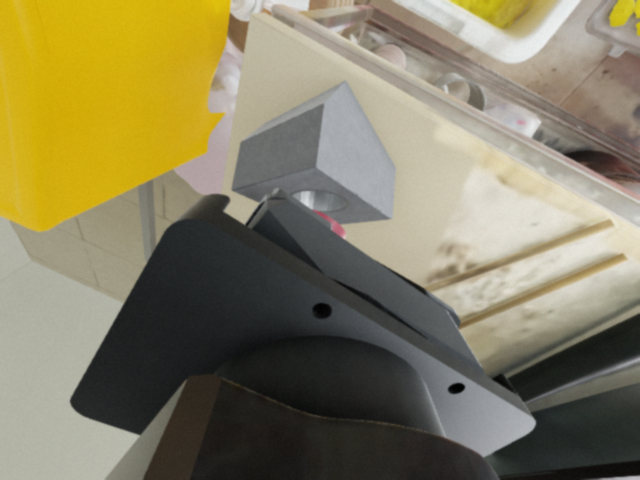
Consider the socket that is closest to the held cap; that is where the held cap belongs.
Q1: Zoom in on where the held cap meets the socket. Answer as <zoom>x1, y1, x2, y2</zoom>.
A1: <zoom>270, 150, 380, 260</zoom>
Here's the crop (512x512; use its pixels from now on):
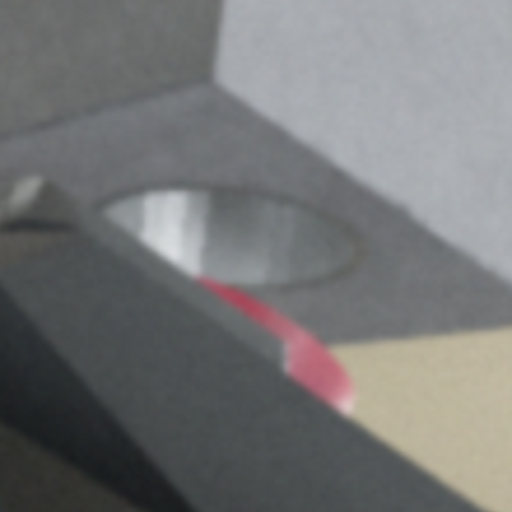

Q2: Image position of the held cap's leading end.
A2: (233, 342)

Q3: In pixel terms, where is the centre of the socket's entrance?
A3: (223, 242)

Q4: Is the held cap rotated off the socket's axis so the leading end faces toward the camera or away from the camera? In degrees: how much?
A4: away, 4.0°

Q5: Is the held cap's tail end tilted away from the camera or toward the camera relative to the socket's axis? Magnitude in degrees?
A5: toward, 4.0°

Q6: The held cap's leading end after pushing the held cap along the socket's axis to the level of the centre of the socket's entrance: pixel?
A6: (249, 213)

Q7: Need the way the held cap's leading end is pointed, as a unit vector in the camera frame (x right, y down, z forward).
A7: [0.46, -0.84, 0.28]

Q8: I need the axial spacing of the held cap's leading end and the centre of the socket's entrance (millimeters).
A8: 17.6 mm

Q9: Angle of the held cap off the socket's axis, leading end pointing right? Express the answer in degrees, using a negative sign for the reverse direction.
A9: 21.2

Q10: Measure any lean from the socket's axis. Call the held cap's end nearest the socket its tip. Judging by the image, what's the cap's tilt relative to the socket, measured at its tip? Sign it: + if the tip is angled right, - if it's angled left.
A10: 21.2°

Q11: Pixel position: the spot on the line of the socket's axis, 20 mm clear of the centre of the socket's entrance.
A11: (206, 380)

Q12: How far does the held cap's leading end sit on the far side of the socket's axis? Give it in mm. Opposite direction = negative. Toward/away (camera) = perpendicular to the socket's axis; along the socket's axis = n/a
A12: -11.6

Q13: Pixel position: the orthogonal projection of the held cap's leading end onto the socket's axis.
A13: (208, 363)

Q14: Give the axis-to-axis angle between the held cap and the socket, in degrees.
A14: 21.5°

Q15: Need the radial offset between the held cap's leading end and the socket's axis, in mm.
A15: 12.0 mm
